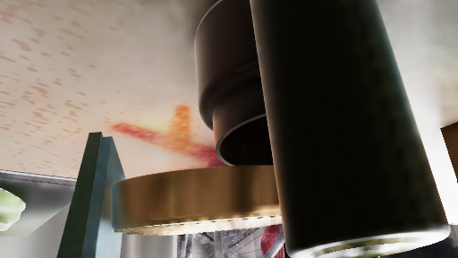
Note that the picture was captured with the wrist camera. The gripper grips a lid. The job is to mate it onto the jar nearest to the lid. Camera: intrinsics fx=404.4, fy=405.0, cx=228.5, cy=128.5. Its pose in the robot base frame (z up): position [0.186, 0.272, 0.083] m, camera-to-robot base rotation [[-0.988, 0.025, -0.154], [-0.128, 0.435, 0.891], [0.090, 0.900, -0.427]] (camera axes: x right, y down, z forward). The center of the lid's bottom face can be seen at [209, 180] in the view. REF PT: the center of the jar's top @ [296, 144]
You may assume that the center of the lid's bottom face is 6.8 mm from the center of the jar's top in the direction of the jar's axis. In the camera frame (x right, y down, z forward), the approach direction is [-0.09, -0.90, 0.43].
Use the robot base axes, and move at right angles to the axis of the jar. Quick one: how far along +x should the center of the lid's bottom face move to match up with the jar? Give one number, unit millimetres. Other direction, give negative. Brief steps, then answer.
Move right ≈ 25.9 mm, along [-0.97, -0.22, 0.00]
Move to the far side ≈ -3.1 mm, along [-0.22, 0.97, 0.00]
x: 25.9 × -0.97 + -3.1 × -0.22 = -24.4 mm
So: -24.4
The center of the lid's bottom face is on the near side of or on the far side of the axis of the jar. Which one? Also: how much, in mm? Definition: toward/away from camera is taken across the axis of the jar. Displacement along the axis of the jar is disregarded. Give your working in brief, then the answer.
Leading end at [209, 180], jar at [296, 144]
Gap along the axis ≈ 6.8 mm
Pushed straight on, it lands at [208, 158]
Its miss has a component of 4.0 px to the far side
Scale that way ≈ 1.28 px/mm
Offset = 4.0 / 1.28 = 3.1 mm
So: Far side, 3.1 mm
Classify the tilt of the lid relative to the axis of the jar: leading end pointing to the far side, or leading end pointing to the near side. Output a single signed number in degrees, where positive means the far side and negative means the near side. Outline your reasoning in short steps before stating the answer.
Leading end at [209, 180]
10 mm back along its center line: [212, 216]
If it were straight, that would be at [212, 215]
The difference has a component of 1.9 px to the far side
At about 0.94 px/mm, that's 1.9 / 0.94 = 2.0 mm
Its tail end leans asin(2.0 / 10) = 12° that way, so its leading end points to the near side
So: -12
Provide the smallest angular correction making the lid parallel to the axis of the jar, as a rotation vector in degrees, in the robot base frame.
[12, 1, 0]
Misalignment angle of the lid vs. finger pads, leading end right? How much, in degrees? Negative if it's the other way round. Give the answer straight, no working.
0
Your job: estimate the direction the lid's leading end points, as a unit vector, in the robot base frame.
[0.02, -0.20, -0.98]
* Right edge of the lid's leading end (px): [305, 171]
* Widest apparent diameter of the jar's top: 167 px
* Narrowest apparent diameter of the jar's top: 62 px
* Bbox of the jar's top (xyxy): [216, 104, 381, 172]
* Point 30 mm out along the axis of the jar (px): [315, 252]
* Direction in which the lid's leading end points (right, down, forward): [-0.08, -0.97, 0.23]
